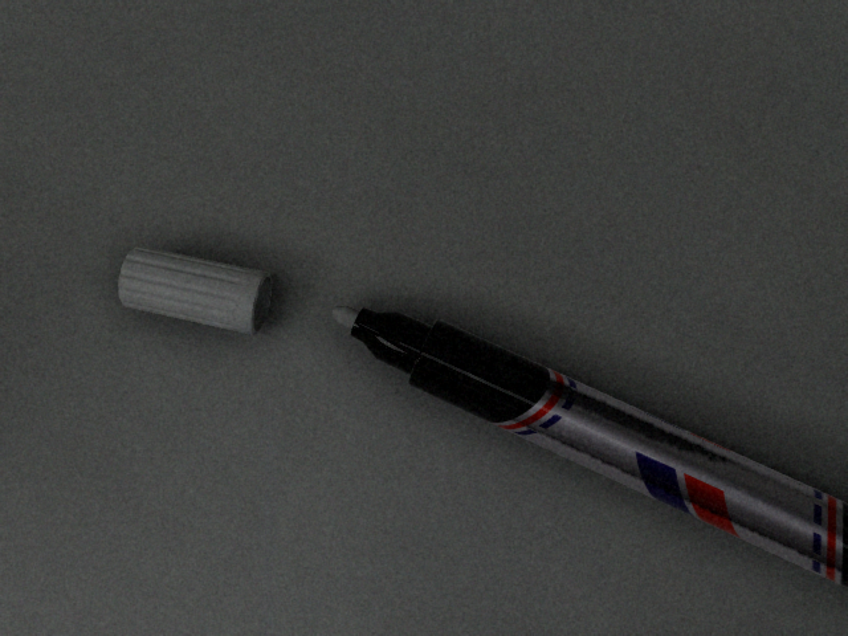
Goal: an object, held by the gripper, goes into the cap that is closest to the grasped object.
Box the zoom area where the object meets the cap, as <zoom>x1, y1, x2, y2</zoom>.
<zoom>140, 160, 460, 480</zoom>
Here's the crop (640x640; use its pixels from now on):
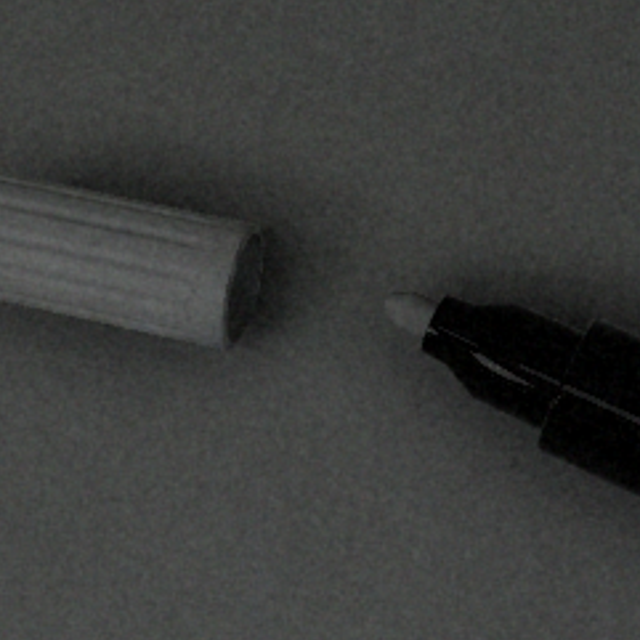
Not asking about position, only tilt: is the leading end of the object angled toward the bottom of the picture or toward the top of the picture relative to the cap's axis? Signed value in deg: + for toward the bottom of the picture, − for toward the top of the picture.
-12
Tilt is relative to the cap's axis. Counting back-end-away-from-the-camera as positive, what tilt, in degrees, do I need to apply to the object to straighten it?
5 degrees
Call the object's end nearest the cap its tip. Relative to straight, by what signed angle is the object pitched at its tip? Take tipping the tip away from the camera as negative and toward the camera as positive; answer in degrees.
-5°
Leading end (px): (383, 299)
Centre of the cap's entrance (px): (244, 288)
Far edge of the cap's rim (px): (257, 290)
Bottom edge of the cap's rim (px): (232, 343)
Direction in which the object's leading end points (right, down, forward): [-0.91, -0.41, 0.08]
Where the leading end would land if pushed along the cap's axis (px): (251, 271)
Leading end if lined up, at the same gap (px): (378, 316)
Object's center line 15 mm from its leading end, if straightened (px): (523, 329)
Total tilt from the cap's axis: 13 degrees
